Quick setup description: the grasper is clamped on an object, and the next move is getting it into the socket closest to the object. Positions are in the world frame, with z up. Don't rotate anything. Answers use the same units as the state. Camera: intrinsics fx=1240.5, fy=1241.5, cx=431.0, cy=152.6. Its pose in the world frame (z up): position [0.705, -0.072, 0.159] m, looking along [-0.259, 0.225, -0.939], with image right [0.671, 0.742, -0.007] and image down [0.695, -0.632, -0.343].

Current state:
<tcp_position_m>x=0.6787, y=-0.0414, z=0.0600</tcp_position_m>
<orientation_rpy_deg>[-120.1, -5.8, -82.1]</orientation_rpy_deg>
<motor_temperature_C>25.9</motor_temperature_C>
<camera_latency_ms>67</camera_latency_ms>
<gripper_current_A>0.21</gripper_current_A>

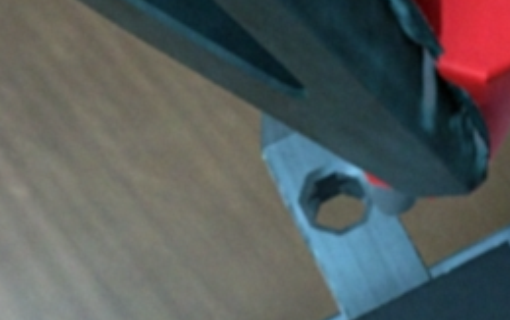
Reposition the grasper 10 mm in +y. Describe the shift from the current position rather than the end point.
x=0.0000, y=0.0100, z=0.0000
